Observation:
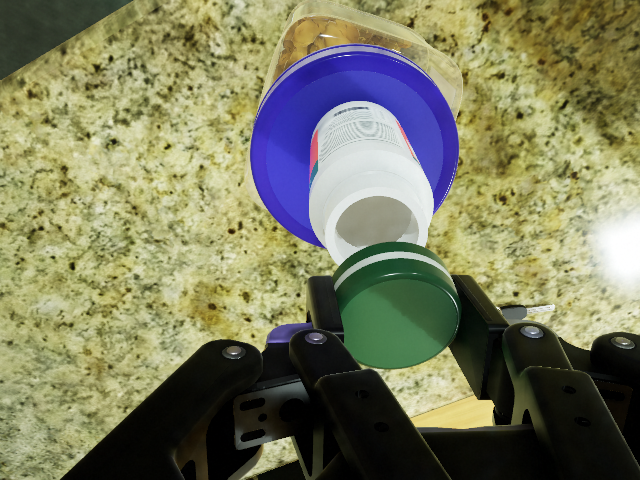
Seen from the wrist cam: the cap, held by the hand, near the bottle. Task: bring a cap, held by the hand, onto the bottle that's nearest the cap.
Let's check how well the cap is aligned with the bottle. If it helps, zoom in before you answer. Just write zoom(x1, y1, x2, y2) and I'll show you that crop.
zoom(240, 110, 530, 400)
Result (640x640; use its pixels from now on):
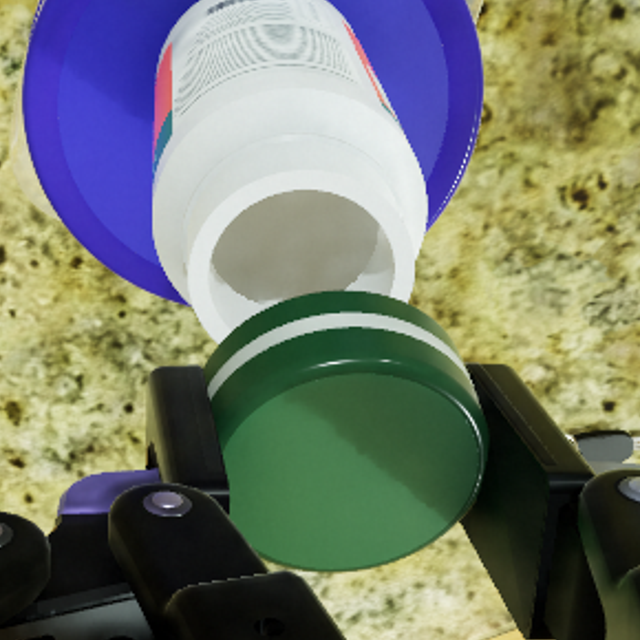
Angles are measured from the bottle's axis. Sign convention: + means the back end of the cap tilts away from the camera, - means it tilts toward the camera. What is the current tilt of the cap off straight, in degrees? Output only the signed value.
+6.8
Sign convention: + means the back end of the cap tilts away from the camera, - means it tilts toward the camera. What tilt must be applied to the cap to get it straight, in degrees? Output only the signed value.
-6.8
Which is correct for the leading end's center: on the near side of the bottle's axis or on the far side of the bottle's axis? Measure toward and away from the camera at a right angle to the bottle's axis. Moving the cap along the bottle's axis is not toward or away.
Far side
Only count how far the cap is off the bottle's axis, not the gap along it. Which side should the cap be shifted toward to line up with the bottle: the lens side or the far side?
the lens side
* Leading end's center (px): (329, 402)
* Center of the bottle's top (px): (301, 275)
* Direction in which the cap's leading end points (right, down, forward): [-0.04, -0.56, 0.83]
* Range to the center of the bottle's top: 20.2 cm
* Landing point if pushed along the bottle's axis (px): (303, 284)
